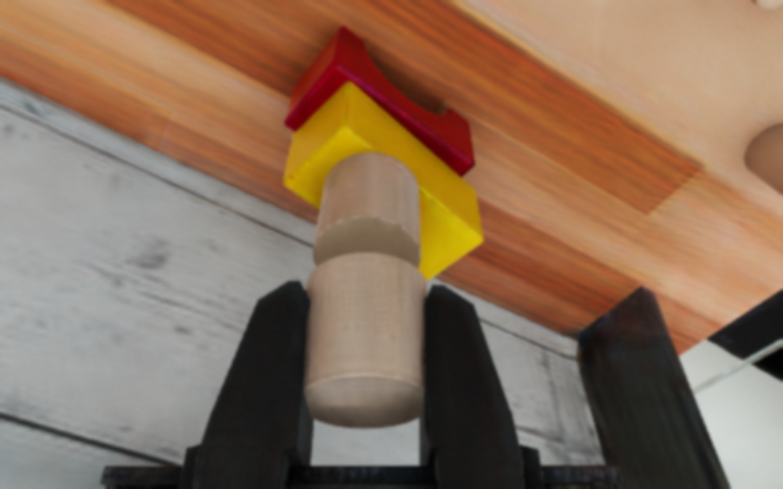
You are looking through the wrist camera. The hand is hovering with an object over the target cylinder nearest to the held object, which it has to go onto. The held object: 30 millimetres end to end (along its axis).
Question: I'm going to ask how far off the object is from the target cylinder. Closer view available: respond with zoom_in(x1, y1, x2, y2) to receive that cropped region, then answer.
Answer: zoom_in(150, 100, 490, 440)
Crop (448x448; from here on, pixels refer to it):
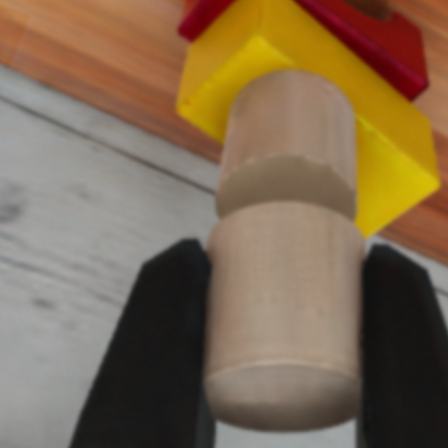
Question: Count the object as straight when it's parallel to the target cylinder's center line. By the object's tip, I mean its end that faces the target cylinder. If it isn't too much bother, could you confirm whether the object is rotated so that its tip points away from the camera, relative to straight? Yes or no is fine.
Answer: No
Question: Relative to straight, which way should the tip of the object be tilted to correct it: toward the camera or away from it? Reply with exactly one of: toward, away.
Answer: away
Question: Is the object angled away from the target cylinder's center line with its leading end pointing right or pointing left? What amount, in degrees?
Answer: Left, 2°
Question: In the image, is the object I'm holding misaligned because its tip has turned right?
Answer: No
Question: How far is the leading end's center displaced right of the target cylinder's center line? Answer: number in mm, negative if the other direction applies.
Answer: 0.4
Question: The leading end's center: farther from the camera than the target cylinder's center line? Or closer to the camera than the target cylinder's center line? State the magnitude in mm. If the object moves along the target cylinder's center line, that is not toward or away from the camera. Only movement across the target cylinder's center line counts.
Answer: Closer, 2.8 mm
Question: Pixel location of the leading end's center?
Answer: (286, 246)
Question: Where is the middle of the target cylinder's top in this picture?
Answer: (286, 209)
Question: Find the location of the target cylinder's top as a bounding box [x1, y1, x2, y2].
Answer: [214, 154, 356, 259]
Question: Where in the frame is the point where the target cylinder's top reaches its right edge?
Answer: (358, 214)
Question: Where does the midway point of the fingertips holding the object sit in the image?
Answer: (286, 278)
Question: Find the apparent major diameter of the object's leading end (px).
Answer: 159 px
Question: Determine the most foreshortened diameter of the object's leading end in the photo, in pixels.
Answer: 87 px
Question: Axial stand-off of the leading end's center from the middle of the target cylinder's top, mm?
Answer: 13.0 mm
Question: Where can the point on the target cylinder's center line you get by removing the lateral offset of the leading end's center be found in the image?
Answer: (283, 256)
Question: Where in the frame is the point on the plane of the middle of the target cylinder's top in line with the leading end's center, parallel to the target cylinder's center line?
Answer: (289, 199)
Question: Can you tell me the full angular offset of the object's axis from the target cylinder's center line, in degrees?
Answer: 11°
